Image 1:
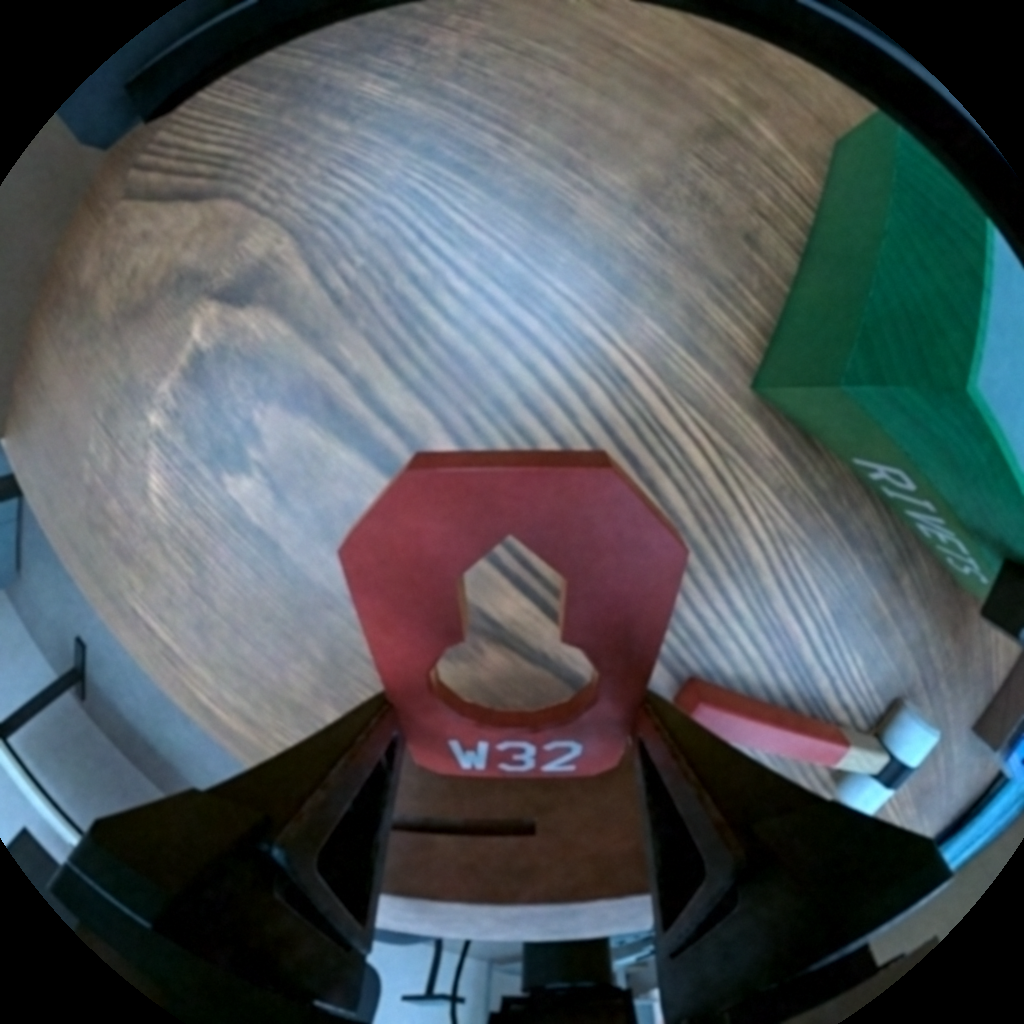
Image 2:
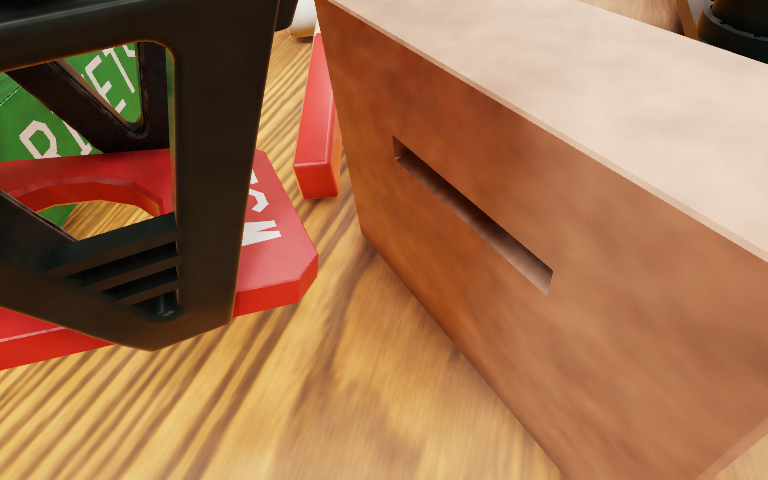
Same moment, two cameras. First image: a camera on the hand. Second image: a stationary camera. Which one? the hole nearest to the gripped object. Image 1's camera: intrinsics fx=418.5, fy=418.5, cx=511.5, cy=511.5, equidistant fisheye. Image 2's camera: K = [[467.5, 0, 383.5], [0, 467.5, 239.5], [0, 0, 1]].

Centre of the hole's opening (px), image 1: [452, 826]
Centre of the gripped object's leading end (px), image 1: [516, 766]
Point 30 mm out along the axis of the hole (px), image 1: [433, 774]
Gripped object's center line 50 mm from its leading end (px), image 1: [514, 664]
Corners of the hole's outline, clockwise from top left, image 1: [379, 812], [536, 817], [536, 836], [373, 828]
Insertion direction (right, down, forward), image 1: [0.11, 0.96, 0.24]
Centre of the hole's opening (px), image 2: [458, 204]
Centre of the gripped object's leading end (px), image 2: [288, 207]
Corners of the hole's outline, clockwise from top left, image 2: [392, 134], [553, 270], [547, 296], [394, 159]
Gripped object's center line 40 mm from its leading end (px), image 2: [100, 233]
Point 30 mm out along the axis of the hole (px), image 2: [343, 263]
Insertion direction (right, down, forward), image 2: [0.85, -0.43, 0.29]
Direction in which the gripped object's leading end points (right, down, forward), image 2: [0.89, -0.17, 0.41]
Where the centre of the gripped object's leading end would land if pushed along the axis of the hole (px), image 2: [400, 156]
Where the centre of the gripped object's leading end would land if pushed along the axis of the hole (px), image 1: [526, 824]
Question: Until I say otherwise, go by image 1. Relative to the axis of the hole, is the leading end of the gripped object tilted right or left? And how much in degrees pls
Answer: Left, 1 deg
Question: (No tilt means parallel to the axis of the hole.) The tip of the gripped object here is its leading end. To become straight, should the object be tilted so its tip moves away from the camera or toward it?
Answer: It should be tilted so its tip moves toward the camera.
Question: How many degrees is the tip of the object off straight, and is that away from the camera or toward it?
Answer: 17°, away from the camera
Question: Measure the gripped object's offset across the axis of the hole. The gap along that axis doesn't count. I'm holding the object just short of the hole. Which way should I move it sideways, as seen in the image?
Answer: Left.
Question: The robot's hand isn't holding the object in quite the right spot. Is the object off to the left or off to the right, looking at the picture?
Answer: It's off to the right.
